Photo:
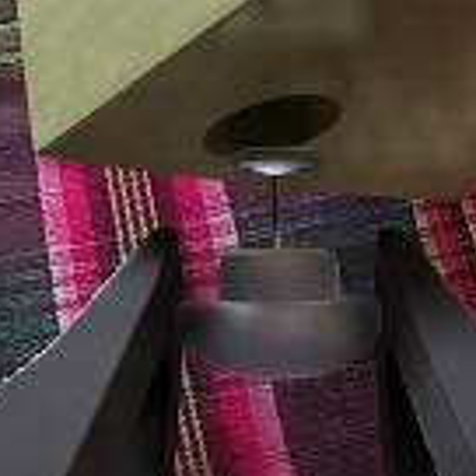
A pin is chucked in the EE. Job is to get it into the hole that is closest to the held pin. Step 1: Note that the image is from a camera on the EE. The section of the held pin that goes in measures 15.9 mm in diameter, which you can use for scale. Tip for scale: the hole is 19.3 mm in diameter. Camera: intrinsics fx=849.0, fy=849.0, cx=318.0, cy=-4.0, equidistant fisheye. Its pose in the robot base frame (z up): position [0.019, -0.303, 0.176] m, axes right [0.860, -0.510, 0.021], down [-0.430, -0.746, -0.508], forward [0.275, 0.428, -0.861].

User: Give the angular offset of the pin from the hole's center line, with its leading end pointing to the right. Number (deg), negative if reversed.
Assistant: 14
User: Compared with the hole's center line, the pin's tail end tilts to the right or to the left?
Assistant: Left
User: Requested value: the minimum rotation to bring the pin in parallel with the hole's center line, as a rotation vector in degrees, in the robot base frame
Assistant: [-12, 3, 13]
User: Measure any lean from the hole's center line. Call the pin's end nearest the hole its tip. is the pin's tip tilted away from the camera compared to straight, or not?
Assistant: no
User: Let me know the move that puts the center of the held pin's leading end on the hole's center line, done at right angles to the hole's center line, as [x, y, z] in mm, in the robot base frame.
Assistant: [0.5, -0.1, -0.6]
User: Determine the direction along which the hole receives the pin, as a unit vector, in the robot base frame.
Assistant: [0.26, 0.97, 0.00]
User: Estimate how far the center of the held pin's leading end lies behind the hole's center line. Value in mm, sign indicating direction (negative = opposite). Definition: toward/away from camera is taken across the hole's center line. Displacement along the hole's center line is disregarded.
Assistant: -0.6
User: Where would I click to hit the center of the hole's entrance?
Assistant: (272, 128)
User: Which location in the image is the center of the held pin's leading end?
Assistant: (274, 149)
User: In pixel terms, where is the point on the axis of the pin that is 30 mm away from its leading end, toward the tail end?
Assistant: (281, 376)
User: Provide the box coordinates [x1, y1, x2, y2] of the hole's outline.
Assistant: [202, 94, 341, 157]
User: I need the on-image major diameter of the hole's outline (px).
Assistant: 143 px
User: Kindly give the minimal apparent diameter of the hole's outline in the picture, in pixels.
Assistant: 52 px
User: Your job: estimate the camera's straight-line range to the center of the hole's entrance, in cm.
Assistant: 11.4 cm
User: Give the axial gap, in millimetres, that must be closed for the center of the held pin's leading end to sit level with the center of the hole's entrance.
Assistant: 3.3 mm
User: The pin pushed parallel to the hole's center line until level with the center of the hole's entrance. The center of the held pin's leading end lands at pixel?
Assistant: (268, 127)
